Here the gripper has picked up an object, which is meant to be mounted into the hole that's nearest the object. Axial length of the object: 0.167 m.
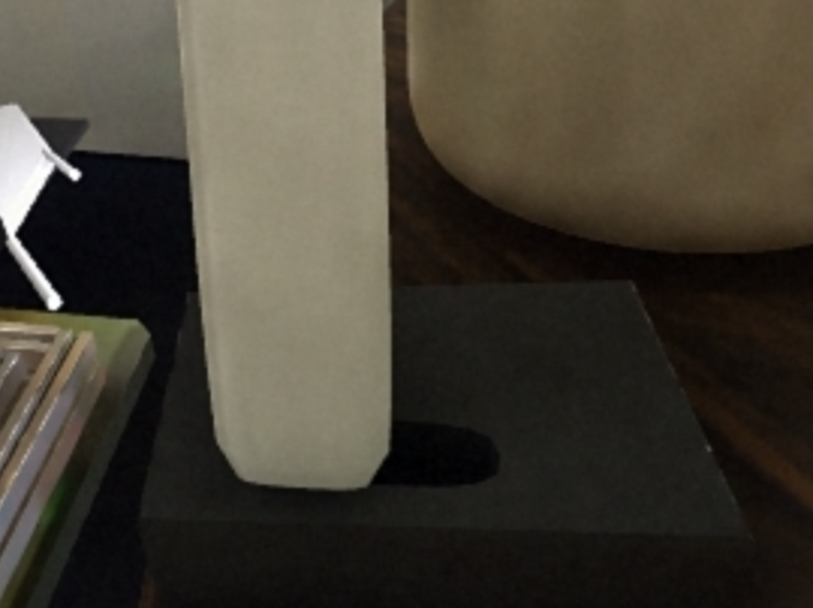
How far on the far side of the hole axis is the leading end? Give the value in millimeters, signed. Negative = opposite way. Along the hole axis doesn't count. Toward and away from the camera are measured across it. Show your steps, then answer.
Leading end at [302, 475], hole at [386, 451]
Gap along the axis ≈ 1.4 mm
Pushed straight in, it lands at [304, 485]
Its miss has a component of 32.3 px toward the camera
Scale that way ≈ 8.85 px/mm
Offset = 32.3 / 8.85 = 3.6 mm
Final answer: -3.6
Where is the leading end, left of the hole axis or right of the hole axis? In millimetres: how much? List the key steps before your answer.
Leading end at [302, 475], hole at [386, 451]
Gap along the axis ≈ 1.4 mm
Pushed straight in, it lands at [304, 485]
Its miss has a component of 85.3 px left
Scale that way ≈ 10.97 px/mm
Offset = 85.3 / 10.97 = 7.8 mm
Final answer: left, 7.8 mm
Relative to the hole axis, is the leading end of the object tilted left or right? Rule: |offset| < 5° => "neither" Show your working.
Leading end at [302, 475]
30 mm back along its center line: [288, 210]
If it were straight, that would be at [270, 198]
The difference has a component of 18.1 px right
At about 14.2 px/mm, that's 18.1 / 14.2 = 1.3 mm
Its upper end leans asin(1.3 / 30) = 2° that way, so its leading end points left
Final answer: neither
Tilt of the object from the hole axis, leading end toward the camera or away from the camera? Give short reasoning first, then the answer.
Leading end at [302, 475]
30 mm back along its center line: [288, 210]
If it were straight, that would be at [270, 198]
The difference has a component of 12.8 px toward the camera
At about 7.78 px/mm, that's 12.8 / 7.78 = 1.6 mm
Its upper end leans asin(1.6 / 30) = 3° that way, so its leading end points away from the camera
Final answer: away
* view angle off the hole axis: 40°
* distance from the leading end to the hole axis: 8.6 mm
